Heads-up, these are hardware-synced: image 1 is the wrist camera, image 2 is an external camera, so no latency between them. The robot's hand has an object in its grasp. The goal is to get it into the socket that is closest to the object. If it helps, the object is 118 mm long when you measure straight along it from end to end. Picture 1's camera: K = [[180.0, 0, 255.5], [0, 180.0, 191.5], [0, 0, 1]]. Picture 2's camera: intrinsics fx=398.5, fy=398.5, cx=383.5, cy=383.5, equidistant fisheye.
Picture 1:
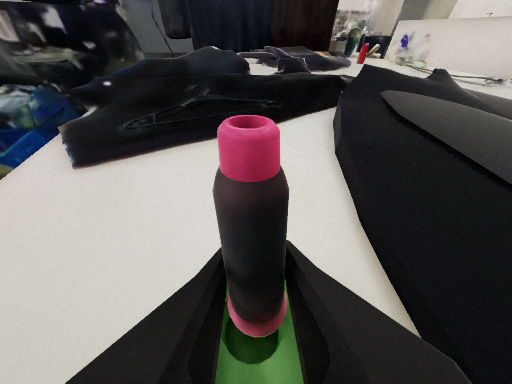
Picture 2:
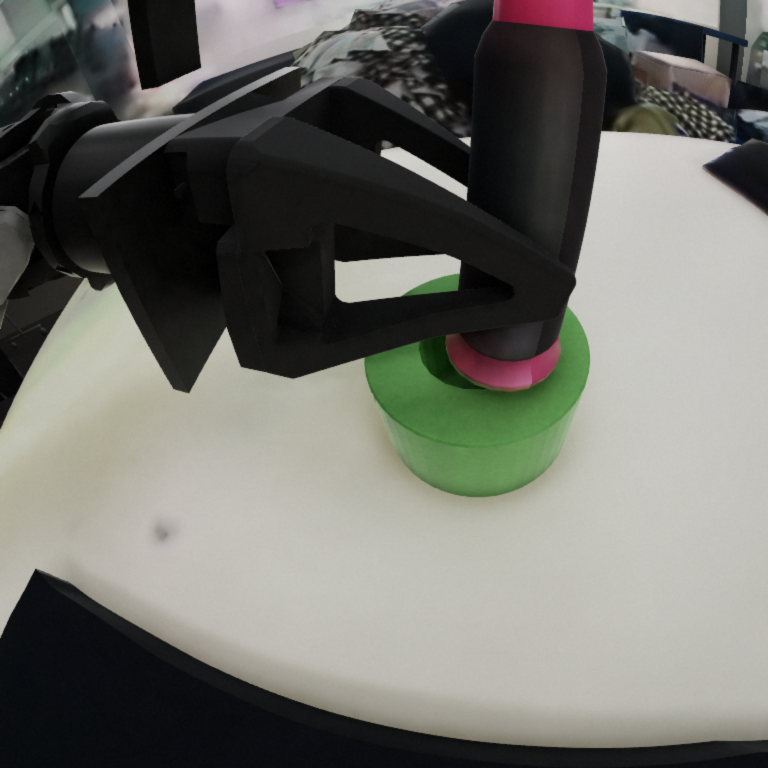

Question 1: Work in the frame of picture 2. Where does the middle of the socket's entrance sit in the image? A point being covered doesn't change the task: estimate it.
[476, 342]

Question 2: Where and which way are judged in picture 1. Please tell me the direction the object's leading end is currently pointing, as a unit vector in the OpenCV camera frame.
[0.01, 0.80, 0.61]

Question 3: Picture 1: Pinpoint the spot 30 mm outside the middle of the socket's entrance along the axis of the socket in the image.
[252, 304]

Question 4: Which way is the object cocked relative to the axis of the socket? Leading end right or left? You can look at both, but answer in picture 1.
right

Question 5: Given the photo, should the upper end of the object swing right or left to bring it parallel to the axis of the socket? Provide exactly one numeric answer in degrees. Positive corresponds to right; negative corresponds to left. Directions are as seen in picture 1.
+2

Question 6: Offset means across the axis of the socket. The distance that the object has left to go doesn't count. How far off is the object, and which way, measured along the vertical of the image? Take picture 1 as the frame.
9.7 mm toward the top

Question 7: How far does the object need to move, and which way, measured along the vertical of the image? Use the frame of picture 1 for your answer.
9.7 mm toward the bottom

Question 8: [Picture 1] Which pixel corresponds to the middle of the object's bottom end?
[257, 301]

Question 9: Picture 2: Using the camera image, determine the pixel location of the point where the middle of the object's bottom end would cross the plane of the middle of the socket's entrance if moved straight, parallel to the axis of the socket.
[502, 351]

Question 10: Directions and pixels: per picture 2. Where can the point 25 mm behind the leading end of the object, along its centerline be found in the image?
[510, 293]

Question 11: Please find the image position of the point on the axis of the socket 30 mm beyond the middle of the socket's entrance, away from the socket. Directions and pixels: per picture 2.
[473, 279]

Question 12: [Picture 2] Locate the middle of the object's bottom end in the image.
[502, 346]

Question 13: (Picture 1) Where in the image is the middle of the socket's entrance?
[251, 319]

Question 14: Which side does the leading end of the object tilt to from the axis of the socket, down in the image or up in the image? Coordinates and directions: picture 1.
down

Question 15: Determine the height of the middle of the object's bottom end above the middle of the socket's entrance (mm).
2.7

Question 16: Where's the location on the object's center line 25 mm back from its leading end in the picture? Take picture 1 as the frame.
[256, 283]

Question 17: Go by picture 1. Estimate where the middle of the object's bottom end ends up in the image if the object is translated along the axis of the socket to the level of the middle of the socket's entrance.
[257, 302]

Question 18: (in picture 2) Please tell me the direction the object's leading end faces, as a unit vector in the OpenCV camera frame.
[0.12, 0.59, 0.80]
